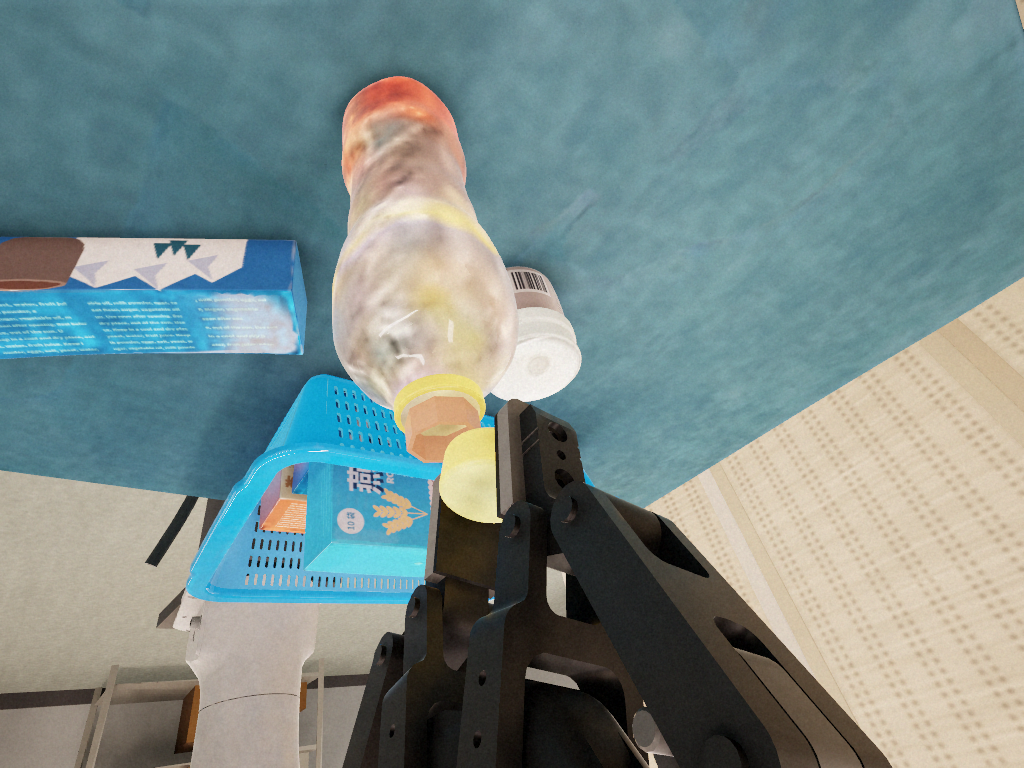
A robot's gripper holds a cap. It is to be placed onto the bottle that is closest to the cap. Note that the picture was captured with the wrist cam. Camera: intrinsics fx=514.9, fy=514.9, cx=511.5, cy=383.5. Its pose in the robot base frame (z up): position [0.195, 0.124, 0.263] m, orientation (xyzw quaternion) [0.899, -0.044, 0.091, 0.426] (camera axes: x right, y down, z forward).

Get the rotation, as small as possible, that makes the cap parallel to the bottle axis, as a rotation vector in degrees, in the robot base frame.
[11, 14, 0]
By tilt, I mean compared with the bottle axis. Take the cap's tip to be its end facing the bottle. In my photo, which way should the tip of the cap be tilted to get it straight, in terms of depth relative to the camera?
Toward the camera
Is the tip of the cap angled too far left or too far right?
Too far right
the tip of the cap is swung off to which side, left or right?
right
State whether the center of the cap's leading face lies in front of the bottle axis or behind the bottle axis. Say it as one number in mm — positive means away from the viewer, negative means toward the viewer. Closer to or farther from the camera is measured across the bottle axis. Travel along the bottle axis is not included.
0
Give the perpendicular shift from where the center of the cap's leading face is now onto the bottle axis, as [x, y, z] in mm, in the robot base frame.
[-13.6, -0.6, 0.0]
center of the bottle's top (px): (445, 443)
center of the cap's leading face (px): (492, 458)
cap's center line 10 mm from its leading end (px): (490, 484)
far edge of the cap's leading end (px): (494, 489)
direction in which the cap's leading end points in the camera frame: [0.04, -0.65, 0.76]
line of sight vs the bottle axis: 57°
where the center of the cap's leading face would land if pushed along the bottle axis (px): (487, 434)
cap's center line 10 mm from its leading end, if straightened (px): (498, 487)
